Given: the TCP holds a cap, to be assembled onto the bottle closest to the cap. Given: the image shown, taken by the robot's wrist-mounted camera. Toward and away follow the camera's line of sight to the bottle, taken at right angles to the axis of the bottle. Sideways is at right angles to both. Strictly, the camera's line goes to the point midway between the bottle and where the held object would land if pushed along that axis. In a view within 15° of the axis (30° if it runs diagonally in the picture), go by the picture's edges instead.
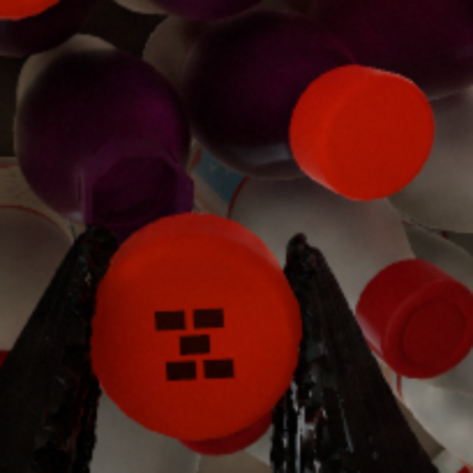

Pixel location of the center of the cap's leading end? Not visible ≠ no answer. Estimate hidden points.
x=193, y=307

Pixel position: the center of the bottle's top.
x=140, y=203

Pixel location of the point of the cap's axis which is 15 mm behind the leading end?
x=194, y=341

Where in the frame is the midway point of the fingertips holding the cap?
x=197, y=253

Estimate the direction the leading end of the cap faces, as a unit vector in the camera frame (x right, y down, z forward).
[0.02, -0.15, 0.99]

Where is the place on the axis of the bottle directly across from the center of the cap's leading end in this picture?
x=183, y=279

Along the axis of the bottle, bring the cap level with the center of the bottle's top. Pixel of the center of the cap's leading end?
x=148, y=225

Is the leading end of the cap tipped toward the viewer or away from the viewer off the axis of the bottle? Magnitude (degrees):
Away, 15 deg

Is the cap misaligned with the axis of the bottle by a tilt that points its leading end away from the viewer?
Yes

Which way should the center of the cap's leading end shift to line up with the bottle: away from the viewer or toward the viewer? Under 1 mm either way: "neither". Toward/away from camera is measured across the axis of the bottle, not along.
Toward

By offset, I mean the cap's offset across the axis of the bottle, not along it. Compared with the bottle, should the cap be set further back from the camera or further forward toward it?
Further forward

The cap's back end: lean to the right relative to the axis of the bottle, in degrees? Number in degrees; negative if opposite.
-8

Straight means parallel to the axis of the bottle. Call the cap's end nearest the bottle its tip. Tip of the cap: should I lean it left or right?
Left.

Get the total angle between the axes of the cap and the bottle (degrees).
17 deg
